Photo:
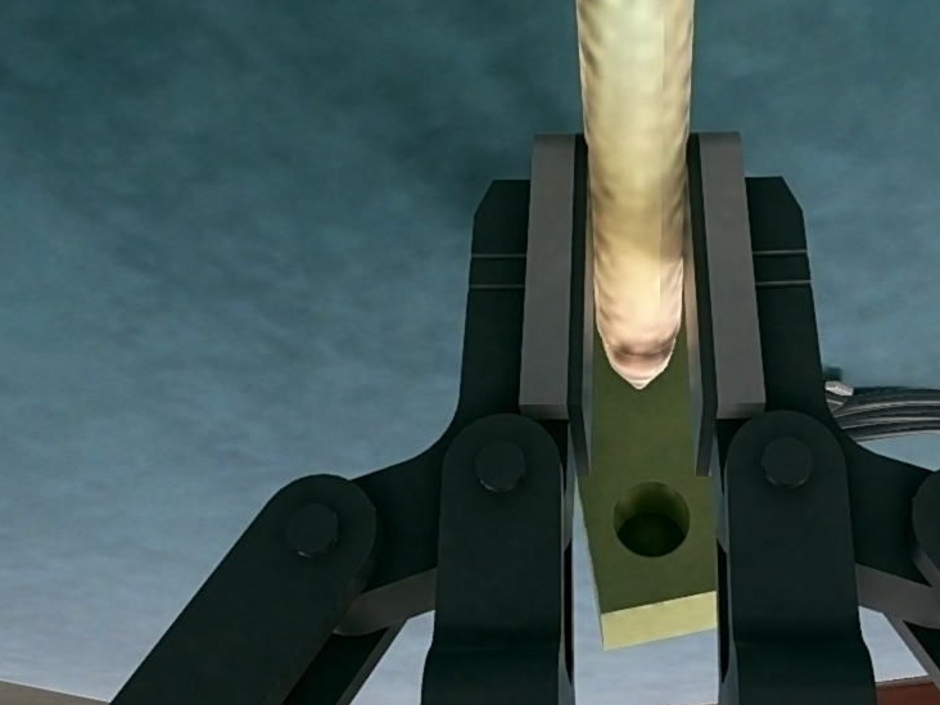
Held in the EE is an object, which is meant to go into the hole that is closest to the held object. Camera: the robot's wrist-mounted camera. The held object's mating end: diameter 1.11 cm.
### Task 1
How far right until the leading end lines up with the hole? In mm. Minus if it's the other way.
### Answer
2.4
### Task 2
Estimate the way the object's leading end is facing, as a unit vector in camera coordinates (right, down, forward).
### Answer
[0.01, 0.60, 0.80]
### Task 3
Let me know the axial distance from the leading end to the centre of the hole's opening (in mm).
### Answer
13.7 mm
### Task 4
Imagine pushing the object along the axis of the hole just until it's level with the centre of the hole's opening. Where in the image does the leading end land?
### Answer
x=639, y=418
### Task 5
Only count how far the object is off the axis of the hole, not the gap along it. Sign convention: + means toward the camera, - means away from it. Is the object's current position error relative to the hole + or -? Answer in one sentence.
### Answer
The error is -.
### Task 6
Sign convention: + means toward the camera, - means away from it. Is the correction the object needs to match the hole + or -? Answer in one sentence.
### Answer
The correction is +.
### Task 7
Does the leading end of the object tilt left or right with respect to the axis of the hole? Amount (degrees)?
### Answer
Right, 1°
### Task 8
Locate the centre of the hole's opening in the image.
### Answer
x=651, y=518
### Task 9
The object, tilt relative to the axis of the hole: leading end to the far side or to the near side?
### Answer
Near side
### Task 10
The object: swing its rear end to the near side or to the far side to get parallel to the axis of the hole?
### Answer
Near side
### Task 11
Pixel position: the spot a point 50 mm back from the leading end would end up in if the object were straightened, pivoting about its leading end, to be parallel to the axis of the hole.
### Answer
x=640, y=217
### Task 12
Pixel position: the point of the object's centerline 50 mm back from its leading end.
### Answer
x=637, y=190
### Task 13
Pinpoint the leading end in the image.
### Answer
x=639, y=384
